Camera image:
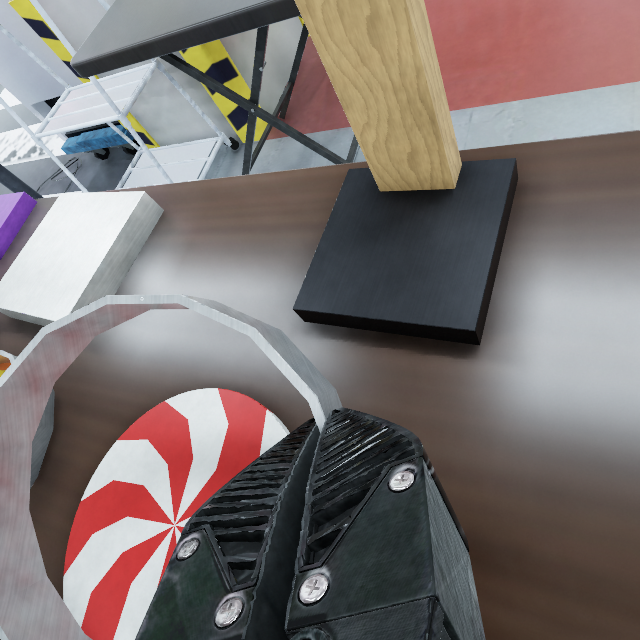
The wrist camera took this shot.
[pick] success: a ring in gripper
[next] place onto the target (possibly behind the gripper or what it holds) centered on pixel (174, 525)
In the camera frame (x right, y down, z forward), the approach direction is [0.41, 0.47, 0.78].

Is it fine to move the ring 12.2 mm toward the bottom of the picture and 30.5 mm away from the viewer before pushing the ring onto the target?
Not yet. Tilt the ring's back end 25 degrees toward the top of the picture and 13 degrees away from the viewer, pivoting on its leading end. Then make that move, and guide it straight on.
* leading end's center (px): [177, 491]
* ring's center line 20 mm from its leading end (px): [142, 510]
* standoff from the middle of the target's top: 39.5 mm
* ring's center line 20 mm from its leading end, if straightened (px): [138, 481]
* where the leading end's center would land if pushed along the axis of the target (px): [236, 508]
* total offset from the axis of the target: 32.9 mm
